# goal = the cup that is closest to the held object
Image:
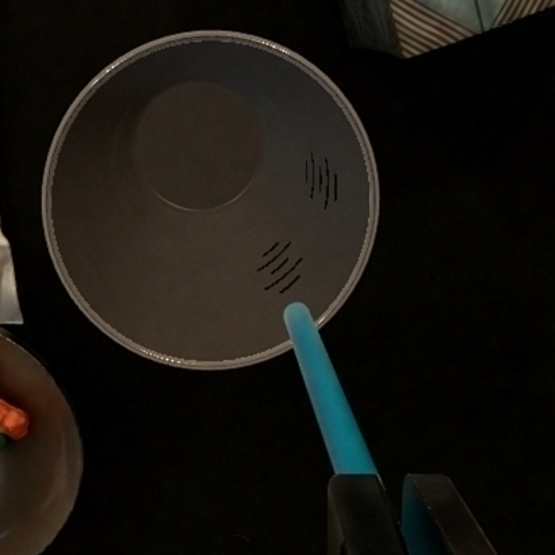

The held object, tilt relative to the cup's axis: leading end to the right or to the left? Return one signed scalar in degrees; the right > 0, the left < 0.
0
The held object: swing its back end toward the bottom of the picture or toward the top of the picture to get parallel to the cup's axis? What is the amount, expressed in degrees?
up, 1 degree
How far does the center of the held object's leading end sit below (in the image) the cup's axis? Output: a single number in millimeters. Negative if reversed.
24
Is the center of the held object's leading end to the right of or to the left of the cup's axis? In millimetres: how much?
right, 22 mm
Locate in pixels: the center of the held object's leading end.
(296, 314)
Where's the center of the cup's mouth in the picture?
(211, 209)
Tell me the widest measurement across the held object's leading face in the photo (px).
26 px
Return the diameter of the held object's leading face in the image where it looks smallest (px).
25 px
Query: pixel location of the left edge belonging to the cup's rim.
(49, 210)
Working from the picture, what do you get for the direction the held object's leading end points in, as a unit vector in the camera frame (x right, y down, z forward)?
[-0.03, -0.36, 0.93]
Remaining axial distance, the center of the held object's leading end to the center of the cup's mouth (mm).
Hard to tell from nearly end-on: roughly 8 to 42 mm. A look from the side would settle it.
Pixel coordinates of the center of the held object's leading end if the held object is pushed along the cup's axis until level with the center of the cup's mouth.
(286, 290)
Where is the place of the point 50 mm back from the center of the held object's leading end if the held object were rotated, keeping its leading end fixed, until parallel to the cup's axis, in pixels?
(318, 366)
